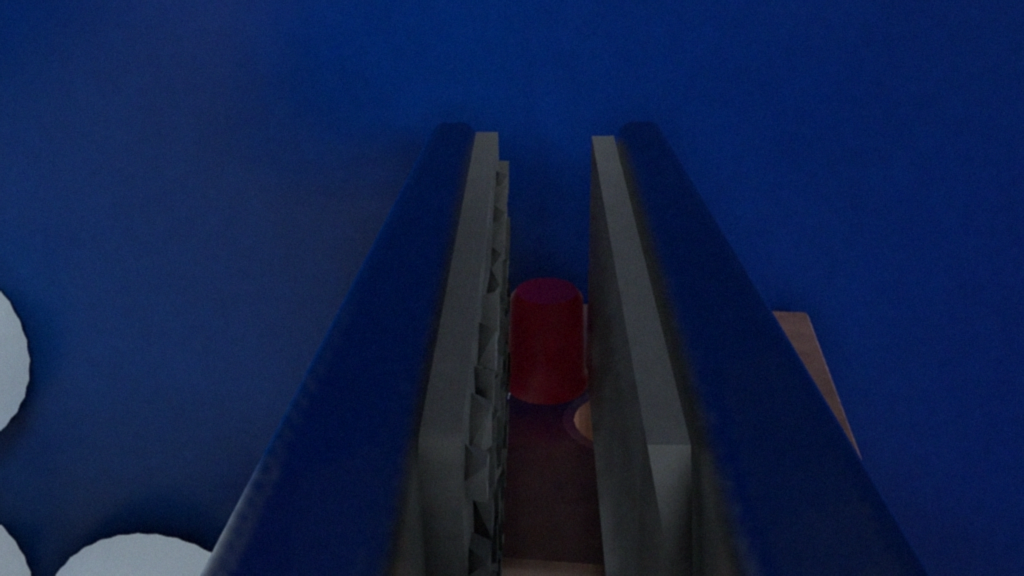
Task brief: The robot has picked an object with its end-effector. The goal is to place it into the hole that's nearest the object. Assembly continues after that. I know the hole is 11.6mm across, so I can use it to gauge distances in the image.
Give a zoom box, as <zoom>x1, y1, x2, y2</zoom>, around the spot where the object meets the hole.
<zoom>270, 140, 690, 560</zoom>
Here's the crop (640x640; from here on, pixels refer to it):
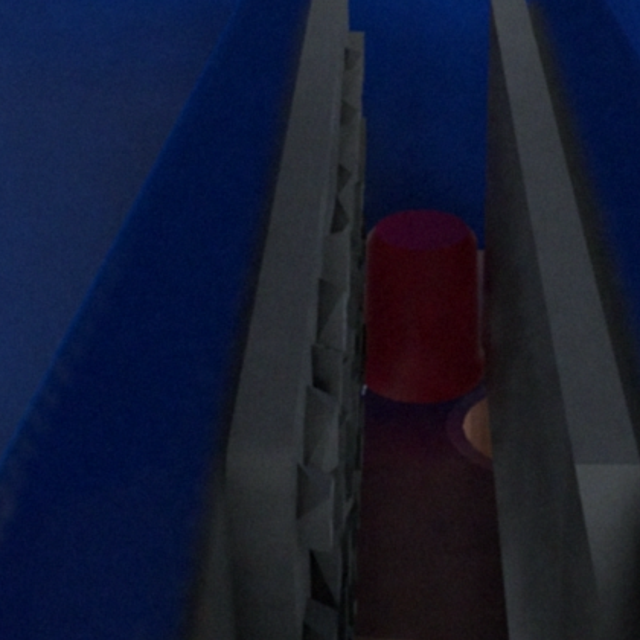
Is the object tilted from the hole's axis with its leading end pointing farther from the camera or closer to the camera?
Farther
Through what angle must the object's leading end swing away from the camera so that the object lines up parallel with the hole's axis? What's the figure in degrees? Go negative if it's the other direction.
-4
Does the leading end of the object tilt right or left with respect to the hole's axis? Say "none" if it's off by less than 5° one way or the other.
none
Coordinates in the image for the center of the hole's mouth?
[552, 427]
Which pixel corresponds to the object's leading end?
[421, 369]
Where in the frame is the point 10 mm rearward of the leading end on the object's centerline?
[421, 230]
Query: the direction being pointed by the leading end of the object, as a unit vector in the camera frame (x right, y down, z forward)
[0.01, 0.90, 0.43]
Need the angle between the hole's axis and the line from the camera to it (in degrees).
61°
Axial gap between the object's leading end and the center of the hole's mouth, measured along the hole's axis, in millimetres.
4 mm
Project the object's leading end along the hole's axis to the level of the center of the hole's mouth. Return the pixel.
[421, 427]
